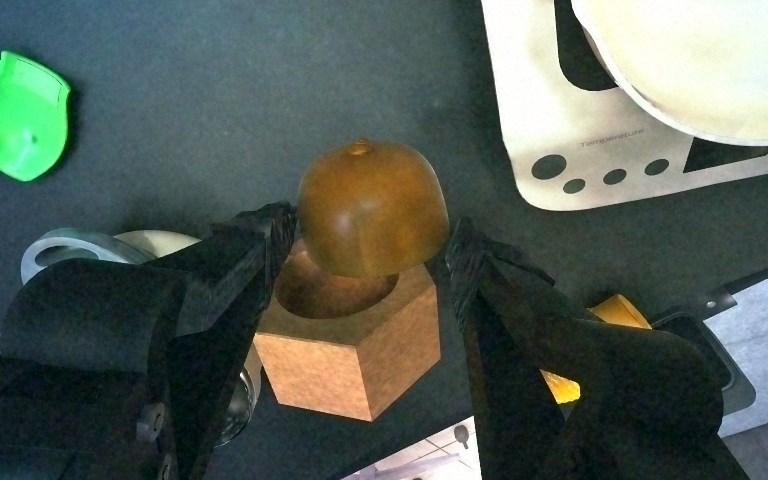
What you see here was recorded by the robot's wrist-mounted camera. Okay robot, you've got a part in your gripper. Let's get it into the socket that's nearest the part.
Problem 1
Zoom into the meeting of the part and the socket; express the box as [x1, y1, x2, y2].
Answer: [260, 70, 670, 480]
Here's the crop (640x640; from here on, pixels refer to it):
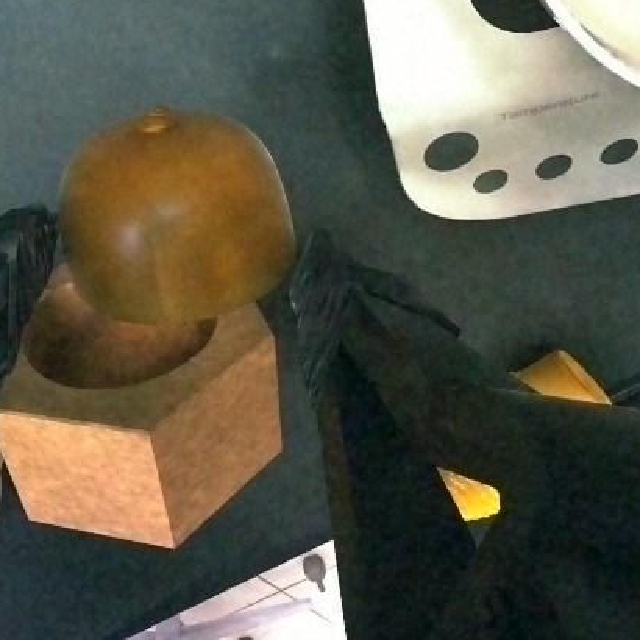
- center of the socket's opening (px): (120, 320)
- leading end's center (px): (182, 257)
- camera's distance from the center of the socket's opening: 18.0 cm
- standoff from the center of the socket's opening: 32.7 mm
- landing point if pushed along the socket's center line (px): (200, 374)
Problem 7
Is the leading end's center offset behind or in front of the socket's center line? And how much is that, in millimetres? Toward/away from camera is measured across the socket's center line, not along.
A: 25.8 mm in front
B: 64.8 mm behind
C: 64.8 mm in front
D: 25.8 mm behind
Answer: A
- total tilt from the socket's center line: 1.1°
